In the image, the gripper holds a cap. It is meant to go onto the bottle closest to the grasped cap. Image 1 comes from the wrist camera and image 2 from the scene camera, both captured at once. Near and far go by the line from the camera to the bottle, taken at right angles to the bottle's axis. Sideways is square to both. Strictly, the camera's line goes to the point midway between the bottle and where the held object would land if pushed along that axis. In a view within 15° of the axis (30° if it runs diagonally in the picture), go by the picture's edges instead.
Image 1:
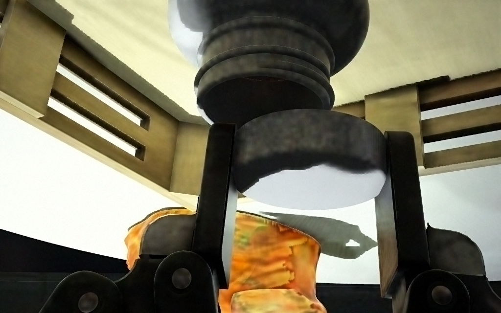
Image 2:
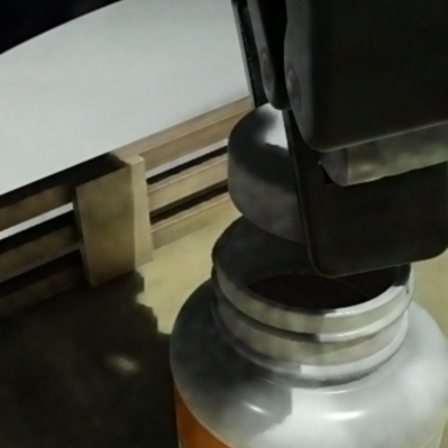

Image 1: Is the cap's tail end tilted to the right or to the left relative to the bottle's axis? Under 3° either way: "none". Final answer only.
none

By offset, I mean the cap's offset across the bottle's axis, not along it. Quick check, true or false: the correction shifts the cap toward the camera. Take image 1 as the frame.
True

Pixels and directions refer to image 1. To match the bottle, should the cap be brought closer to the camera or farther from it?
Closer

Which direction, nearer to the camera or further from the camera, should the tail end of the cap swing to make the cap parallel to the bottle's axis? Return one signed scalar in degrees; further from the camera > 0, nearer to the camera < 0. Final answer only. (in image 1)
0
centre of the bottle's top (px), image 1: (262, 110)
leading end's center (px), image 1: (308, 146)
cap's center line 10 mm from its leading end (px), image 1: (307, 181)
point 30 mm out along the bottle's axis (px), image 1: (256, 219)
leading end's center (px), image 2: (331, 184)
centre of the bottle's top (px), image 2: (309, 251)
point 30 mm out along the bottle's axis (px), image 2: (317, 117)
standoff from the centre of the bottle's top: 6.6 mm
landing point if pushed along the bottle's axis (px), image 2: (329, 210)
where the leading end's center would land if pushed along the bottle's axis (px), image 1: (308, 125)

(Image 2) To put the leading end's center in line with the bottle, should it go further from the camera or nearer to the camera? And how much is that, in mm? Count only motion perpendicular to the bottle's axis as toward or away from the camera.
14.1 mm nearer
